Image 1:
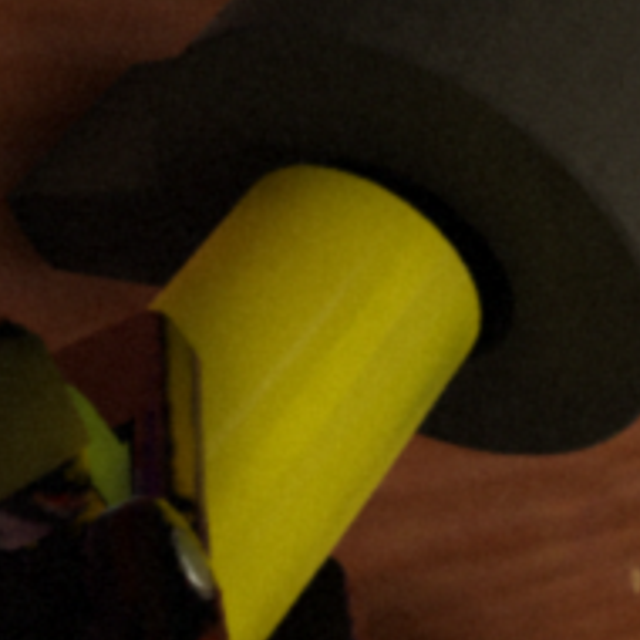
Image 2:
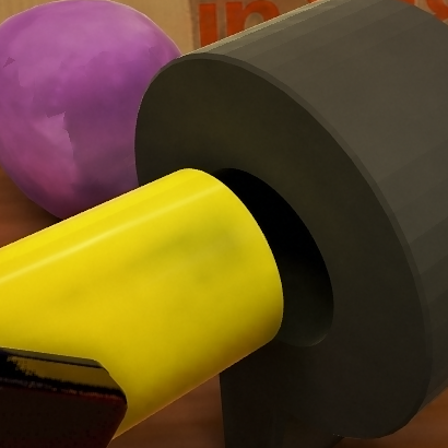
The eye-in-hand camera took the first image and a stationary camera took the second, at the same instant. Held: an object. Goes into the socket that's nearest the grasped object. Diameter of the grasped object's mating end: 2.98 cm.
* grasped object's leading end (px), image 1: [359, 270]
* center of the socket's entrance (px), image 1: [389, 262]
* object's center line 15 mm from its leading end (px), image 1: [287, 364]
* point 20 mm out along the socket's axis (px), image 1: [295, 390]
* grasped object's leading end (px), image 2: [220, 257]
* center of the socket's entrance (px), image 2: [261, 259]
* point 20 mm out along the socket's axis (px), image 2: [158, 324]
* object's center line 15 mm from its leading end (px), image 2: [138, 300]
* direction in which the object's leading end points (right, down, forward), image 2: [0.72, -0.39, 0.57]
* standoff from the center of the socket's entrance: 5.2 mm
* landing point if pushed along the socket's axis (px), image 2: [245, 242]
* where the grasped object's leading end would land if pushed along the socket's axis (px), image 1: [382, 238]
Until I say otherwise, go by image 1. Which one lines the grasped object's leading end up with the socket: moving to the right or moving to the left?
right
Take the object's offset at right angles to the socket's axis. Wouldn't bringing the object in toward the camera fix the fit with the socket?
No
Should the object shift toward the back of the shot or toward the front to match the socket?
Toward the back
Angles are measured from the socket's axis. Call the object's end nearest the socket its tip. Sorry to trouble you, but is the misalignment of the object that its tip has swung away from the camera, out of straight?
Yes
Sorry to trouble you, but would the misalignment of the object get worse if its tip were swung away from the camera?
Yes
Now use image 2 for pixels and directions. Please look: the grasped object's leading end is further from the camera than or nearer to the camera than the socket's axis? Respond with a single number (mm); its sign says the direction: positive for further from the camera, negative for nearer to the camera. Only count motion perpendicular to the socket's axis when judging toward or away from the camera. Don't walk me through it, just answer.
1.4
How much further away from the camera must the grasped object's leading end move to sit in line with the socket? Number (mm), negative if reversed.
-1.4
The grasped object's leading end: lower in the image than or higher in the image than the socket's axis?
higher
